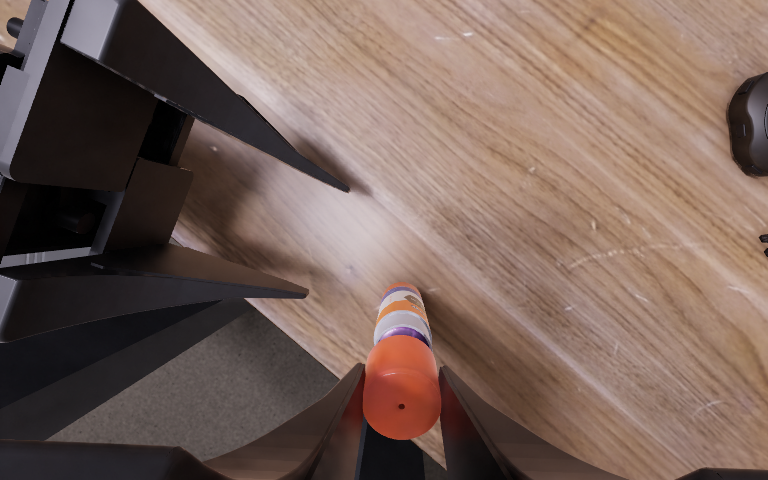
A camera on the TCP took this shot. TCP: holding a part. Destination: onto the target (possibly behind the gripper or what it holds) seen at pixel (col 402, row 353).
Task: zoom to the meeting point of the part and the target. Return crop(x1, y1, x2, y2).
crop(340, 310, 480, 450)
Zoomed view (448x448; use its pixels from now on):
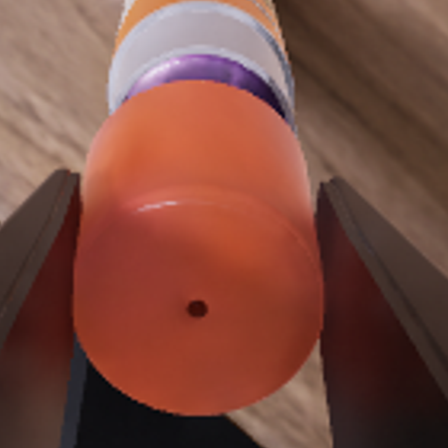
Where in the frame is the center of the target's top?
x=201, y=140
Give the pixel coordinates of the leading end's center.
x=195, y=183
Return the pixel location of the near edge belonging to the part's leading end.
x=193, y=79
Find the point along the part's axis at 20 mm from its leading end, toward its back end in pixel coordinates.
x=196, y=281
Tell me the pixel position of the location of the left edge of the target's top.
x=105, y=141
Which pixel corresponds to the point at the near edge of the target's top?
x=199, y=46
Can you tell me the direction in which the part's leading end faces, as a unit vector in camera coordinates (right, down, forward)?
[0.04, -0.20, 0.98]
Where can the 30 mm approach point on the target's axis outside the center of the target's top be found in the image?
x=204, y=243
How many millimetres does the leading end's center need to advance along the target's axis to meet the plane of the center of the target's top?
9.3 mm
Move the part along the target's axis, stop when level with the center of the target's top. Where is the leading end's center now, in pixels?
x=195, y=154
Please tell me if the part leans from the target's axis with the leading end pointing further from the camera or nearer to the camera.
nearer
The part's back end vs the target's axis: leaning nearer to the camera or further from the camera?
further
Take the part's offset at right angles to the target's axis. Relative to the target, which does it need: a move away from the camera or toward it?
toward
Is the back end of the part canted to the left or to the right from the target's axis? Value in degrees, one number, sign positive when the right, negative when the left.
0
